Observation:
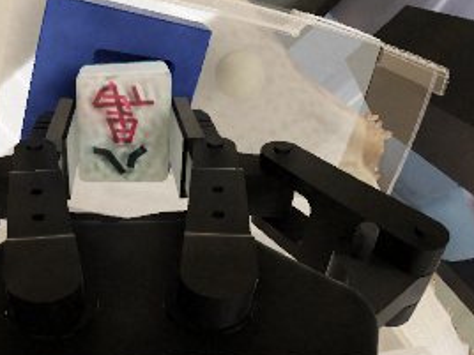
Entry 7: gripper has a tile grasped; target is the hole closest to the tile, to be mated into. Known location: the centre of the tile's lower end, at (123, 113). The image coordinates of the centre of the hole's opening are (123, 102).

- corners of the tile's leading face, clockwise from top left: (80, 59), (166, 59), (163, 161), (82, 162)
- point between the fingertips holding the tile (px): (123, 128)
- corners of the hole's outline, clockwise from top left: (96, 44), (176, 62), (149, 155), (73, 139)
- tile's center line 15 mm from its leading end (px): (123, 126)
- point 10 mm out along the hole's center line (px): (124, 111)
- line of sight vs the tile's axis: 19°
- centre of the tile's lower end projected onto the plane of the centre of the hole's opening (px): (122, 102)

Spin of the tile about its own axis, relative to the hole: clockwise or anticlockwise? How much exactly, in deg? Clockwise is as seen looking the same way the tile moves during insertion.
anticlockwise, 14°

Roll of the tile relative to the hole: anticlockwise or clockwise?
anticlockwise
